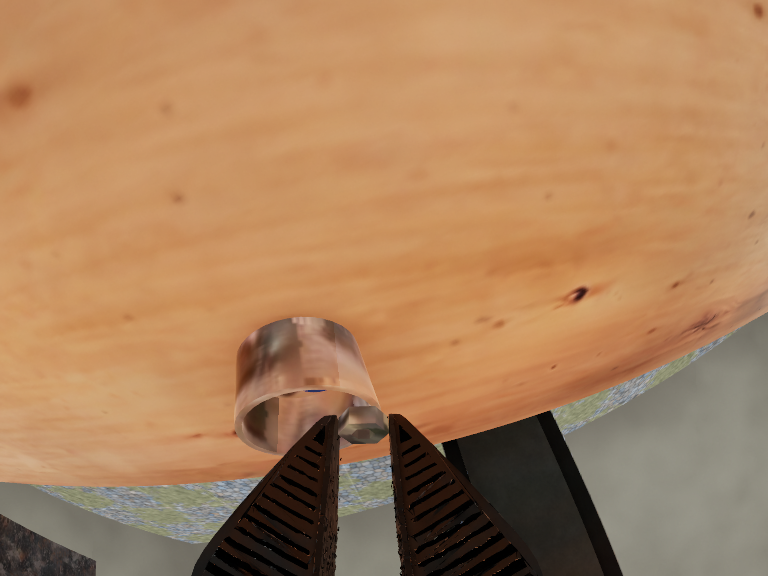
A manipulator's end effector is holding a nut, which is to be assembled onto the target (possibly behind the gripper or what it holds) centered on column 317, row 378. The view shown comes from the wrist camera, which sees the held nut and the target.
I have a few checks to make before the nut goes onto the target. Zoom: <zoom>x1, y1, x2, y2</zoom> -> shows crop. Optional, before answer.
<zoom>300, 240, 510, 450</zoom>
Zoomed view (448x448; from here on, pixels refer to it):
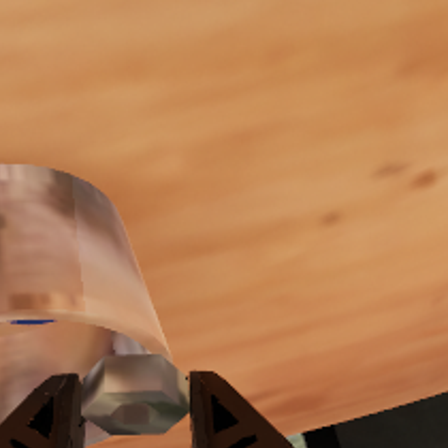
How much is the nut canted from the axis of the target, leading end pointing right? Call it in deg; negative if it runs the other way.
10
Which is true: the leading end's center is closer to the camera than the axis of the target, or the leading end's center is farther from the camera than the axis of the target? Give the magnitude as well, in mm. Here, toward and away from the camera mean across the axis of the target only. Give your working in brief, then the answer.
Leading end at [134, 378], target at [36, 295]
Gap along the axis ≈ 20.4 mm
Pushed straight on, it lands at [109, 249]
Its miss has a component of 35.4 px closer to the camera
Scale that way ≈ 4.13 px/mm
Offset = 35.4 / 4.13 = 8.6 mm
Final answer: 8.6 mm closer
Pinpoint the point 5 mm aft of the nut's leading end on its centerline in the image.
[135, 414]
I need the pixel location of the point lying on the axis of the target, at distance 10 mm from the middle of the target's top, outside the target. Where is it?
[44, 354]
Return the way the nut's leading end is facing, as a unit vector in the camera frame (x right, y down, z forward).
[-0.04, -0.65, 0.76]
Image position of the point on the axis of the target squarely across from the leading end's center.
[53, 421]
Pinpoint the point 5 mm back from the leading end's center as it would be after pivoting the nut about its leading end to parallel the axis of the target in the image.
[142, 414]
